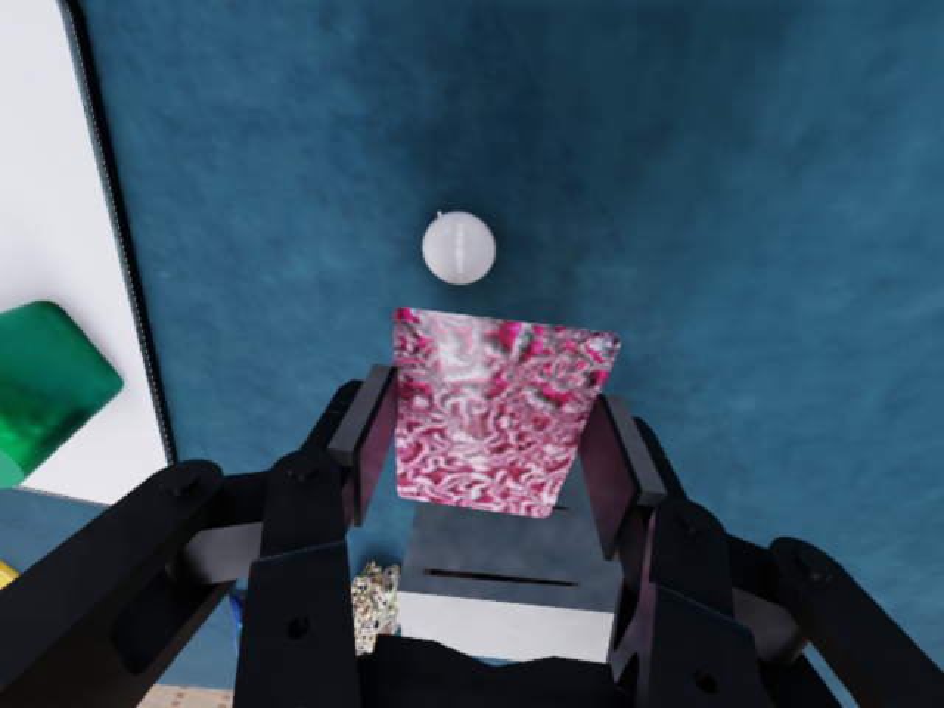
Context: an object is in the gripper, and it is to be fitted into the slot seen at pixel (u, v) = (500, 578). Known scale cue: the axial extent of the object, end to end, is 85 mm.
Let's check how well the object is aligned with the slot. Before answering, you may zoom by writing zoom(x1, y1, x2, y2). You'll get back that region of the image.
zoom(240, 200, 740, 700)
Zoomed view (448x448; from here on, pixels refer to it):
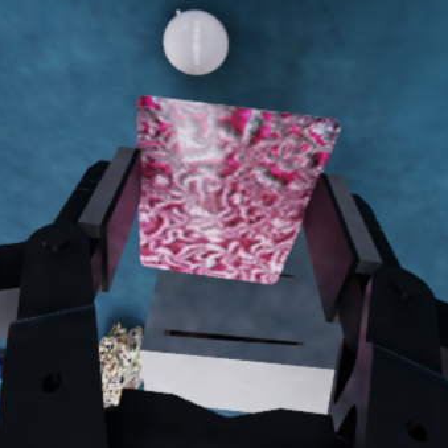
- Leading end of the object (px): [207, 275]
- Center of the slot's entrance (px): [233, 338]
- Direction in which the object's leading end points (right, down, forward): [-0.10, 0.77, 0.63]
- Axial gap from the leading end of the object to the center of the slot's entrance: 34 mm
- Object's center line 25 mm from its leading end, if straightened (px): [209, 232]
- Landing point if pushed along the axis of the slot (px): [206, 323]
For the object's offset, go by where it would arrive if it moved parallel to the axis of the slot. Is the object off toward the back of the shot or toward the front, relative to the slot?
Toward the back
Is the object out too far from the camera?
Yes
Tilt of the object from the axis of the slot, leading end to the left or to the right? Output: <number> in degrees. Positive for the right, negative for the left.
-6
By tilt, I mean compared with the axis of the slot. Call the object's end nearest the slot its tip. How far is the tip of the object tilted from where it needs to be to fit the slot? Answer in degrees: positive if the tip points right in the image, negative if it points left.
-6°
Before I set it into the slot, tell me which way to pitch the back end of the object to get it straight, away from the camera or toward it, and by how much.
Away from the camera by 7°
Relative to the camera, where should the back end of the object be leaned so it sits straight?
Away from the camera
